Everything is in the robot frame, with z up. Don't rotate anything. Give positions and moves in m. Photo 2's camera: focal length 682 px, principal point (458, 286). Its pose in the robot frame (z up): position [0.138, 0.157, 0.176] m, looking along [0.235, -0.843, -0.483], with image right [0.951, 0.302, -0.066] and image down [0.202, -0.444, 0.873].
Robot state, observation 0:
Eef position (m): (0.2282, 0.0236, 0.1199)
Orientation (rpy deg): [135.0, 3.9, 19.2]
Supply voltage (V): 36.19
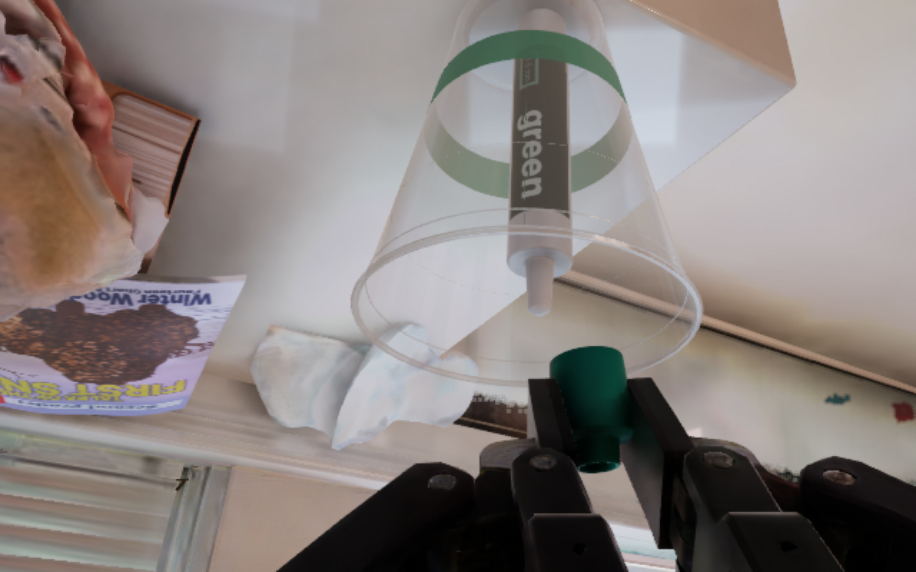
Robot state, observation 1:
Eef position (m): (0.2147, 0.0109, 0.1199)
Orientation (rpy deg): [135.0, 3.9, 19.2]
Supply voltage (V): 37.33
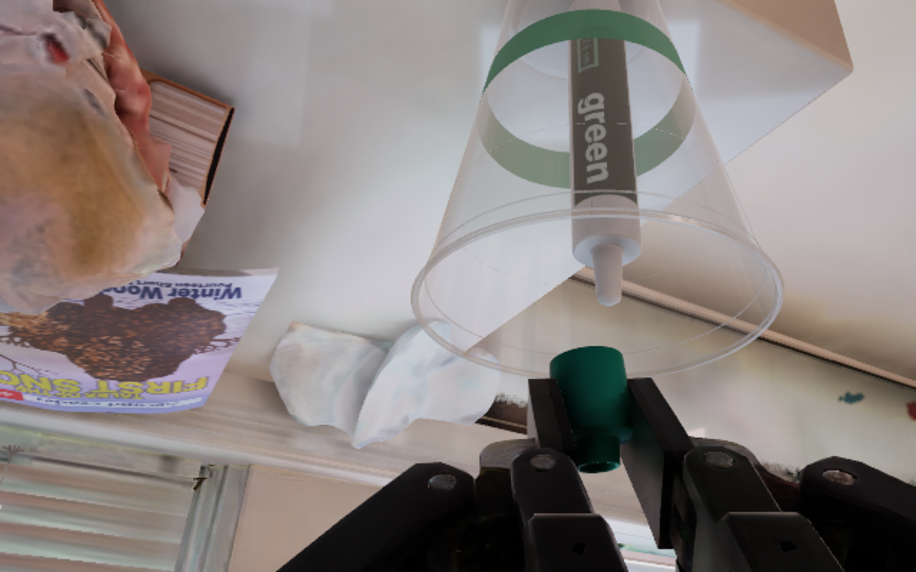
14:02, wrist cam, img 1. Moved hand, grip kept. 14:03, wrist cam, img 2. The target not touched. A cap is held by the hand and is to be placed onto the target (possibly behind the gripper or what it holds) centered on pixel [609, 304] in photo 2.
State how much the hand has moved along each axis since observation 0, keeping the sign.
(-0.0135, -0.0127, 0.0000)
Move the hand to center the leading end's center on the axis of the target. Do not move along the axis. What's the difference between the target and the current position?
(0.0032, 0.0074, 0.0000)
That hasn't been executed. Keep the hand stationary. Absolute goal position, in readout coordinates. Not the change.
(0.2147, 0.0109, 0.1199)
